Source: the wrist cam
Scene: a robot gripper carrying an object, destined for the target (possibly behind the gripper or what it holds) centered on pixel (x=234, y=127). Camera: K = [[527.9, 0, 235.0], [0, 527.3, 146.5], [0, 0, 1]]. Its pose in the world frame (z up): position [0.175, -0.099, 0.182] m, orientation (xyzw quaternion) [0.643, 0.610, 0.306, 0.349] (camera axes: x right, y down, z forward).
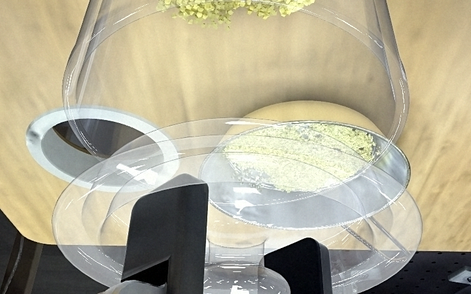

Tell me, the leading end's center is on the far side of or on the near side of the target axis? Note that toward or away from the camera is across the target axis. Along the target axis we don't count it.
far side
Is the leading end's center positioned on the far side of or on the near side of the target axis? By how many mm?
far side, 17.5 mm
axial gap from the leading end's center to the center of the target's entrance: 11.5 mm
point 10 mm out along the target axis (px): (233, 160)
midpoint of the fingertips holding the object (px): (235, 219)
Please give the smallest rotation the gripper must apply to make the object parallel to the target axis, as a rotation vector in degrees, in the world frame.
[1, 1, 0]
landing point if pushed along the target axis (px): (238, 164)
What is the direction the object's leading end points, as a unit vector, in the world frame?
[0.01, -0.02, -1.00]
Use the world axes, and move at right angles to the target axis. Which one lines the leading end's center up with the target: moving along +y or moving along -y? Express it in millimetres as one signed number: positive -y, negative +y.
-0.2
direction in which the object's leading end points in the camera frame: [0.01, -0.81, 0.58]
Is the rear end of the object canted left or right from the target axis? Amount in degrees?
right, 1°
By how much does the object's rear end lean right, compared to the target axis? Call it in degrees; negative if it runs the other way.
1
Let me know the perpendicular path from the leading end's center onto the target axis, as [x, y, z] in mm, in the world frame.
[-17.5, 0.2, 0.0]
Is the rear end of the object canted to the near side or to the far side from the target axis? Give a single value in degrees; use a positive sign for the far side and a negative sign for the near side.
-1
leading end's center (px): (237, 200)
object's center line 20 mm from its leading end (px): (236, 270)
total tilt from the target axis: 1°
